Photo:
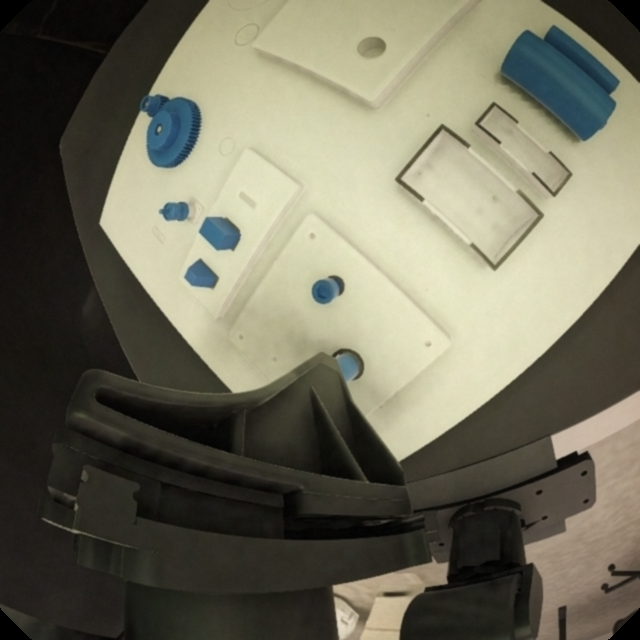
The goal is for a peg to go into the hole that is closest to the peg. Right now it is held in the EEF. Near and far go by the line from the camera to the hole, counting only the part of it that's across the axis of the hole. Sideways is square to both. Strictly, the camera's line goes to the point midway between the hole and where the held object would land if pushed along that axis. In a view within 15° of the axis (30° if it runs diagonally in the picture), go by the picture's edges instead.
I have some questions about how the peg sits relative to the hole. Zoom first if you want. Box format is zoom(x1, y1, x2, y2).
zoom(300, 320, 400, 420)
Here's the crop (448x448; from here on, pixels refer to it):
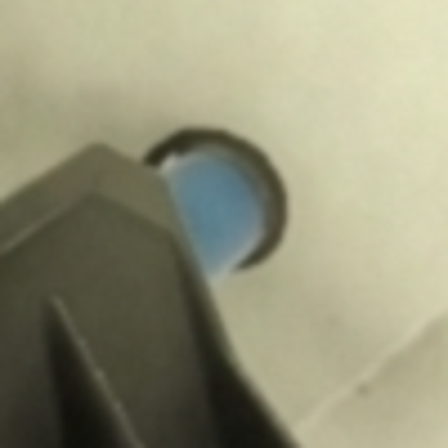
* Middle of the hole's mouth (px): [212, 201]
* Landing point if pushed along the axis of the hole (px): [221, 194]
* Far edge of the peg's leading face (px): [177, 251]
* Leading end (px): [209, 209]
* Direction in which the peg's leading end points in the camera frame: [0.47, -0.13, 0.87]
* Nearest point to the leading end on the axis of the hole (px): [200, 217]
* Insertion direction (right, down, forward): [0.38, -0.27, 0.88]
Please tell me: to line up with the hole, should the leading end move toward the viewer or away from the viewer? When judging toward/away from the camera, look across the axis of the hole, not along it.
Away
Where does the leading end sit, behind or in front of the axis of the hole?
In front
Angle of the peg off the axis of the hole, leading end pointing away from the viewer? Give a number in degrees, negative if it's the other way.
4
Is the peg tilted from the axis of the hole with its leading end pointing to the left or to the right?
Right
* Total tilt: 10°
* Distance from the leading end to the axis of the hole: 1.9 mm
